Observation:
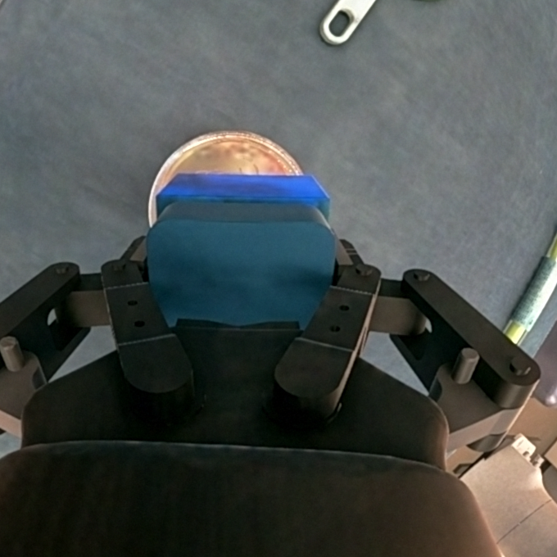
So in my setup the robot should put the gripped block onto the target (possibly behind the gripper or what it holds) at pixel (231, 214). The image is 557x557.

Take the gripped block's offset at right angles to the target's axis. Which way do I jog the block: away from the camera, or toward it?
toward
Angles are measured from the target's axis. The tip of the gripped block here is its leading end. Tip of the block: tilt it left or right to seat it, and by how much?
Left by 9°
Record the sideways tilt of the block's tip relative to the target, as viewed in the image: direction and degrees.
Right, 9°
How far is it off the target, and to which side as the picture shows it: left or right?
1.3 mm to the right
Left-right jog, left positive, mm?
1.3 mm
